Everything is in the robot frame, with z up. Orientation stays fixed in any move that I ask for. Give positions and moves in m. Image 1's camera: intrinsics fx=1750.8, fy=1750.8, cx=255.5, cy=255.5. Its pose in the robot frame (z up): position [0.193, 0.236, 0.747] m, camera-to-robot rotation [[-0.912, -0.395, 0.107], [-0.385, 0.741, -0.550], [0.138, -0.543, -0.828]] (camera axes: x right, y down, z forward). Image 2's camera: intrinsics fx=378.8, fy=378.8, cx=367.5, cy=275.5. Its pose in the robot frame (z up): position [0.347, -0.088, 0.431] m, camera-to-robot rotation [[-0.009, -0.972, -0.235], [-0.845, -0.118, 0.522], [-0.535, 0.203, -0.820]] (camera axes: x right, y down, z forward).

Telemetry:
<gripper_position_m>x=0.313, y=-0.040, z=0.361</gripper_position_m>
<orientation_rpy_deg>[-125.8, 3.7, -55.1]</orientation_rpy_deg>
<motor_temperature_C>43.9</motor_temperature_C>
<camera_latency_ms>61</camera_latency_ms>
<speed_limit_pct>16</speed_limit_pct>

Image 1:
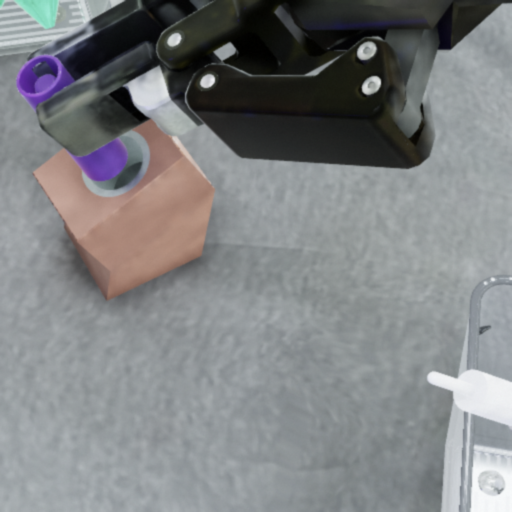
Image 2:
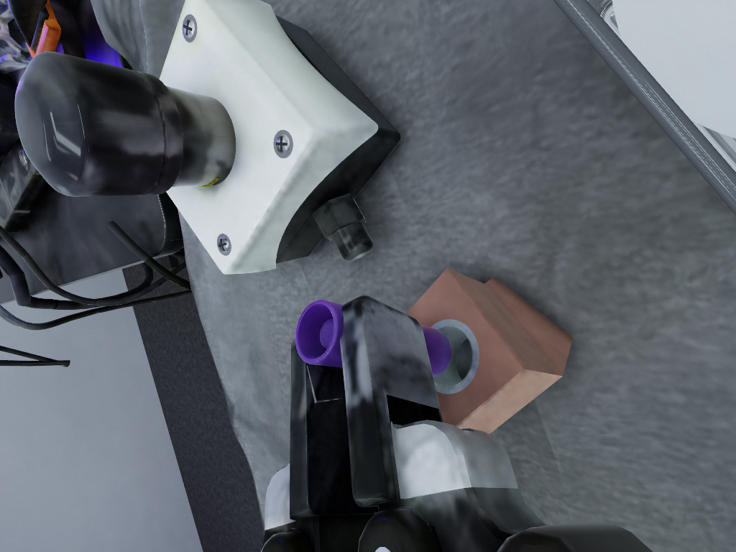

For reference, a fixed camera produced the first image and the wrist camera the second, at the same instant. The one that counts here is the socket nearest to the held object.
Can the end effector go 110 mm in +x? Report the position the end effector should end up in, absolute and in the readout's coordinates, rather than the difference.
x=0.423, y=-0.040, z=0.361

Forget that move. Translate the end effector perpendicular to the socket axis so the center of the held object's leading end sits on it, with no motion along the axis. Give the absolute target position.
x=0.313, y=-0.042, z=0.362

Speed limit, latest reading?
16%
